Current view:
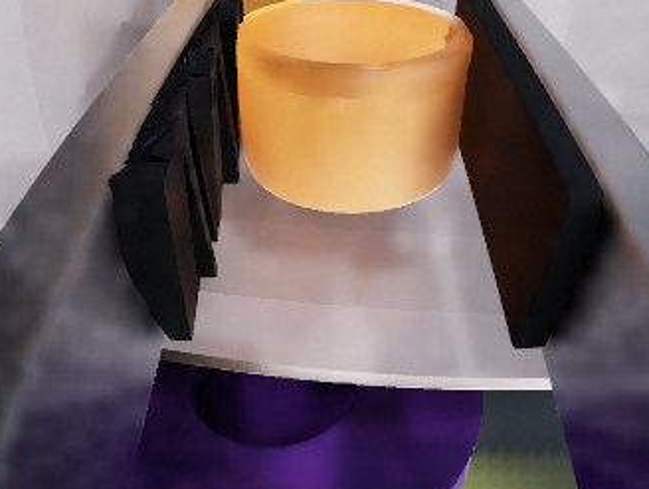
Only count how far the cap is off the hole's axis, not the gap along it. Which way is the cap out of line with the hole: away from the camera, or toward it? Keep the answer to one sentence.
It is out of line away from the camera.
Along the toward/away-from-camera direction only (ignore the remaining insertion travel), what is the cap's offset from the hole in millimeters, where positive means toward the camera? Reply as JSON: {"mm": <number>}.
{"mm": -2.0}
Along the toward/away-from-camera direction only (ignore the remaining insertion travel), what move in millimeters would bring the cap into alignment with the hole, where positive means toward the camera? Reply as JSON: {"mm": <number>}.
{"mm": 2.0}
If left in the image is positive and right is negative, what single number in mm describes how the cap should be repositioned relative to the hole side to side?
+14.5 mm
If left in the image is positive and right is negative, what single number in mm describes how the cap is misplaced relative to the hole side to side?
-14.5 mm
